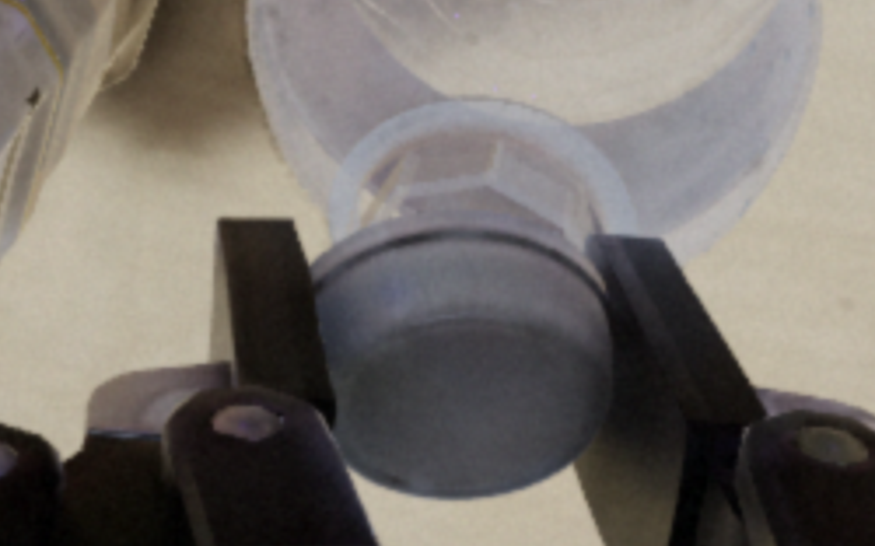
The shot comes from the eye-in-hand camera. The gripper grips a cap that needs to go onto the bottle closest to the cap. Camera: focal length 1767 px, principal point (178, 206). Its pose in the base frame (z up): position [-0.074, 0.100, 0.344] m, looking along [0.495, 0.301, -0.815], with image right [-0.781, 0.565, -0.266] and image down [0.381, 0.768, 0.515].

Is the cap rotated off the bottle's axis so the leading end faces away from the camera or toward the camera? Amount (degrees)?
Toward, 5°
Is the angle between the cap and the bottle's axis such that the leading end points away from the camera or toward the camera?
Toward
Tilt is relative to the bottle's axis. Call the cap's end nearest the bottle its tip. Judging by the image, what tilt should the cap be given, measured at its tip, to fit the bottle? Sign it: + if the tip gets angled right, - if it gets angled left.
15°
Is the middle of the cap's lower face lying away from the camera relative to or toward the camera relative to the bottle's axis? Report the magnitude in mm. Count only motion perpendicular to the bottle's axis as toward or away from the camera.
Toward, 1.8 mm
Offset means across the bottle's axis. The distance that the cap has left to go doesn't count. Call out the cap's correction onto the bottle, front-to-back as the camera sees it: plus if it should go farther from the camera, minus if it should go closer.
+1.8 mm
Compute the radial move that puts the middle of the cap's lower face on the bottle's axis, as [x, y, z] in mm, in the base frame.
[0.1, 2.4, 0.0]
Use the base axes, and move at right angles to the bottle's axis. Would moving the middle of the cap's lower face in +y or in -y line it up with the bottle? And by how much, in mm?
+y, 2.4 mm
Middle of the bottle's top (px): (471, 279)
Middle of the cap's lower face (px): (443, 322)
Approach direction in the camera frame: [0.27, -0.52, 0.81]
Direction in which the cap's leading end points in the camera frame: [0.01, -0.63, 0.78]
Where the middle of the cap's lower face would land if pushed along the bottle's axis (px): (459, 260)
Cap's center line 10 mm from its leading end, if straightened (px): (427, 387)
